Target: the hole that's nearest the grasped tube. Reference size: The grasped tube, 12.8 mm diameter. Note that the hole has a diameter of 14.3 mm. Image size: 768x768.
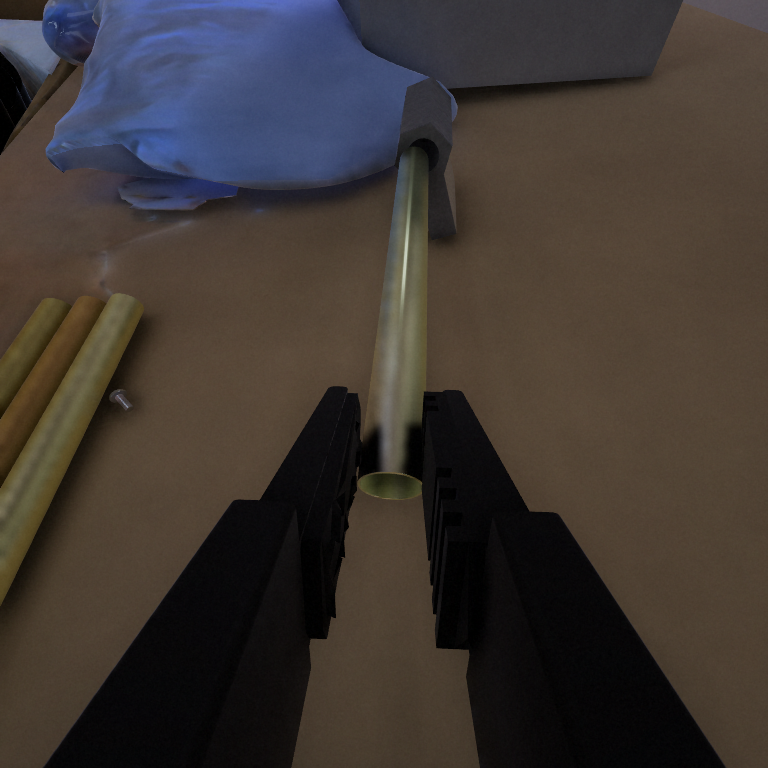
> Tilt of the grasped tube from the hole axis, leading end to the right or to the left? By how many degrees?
Left, 1 degree
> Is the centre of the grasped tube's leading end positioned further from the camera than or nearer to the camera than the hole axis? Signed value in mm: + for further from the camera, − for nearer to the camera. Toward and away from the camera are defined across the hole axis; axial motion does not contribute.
1.7
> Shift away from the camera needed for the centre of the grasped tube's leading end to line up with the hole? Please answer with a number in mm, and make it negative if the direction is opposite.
-1.7
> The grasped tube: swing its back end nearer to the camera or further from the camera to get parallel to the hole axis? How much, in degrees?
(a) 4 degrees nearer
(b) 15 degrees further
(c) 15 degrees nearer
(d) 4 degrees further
d
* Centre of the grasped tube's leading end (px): (414,162)
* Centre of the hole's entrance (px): (422,156)
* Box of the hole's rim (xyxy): [406, 138, 439, 173]
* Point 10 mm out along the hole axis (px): (421,167)
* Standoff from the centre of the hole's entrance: 2.3 mm
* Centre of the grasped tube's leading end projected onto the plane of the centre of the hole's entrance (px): (414,160)
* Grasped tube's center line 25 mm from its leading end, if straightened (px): (411,193)
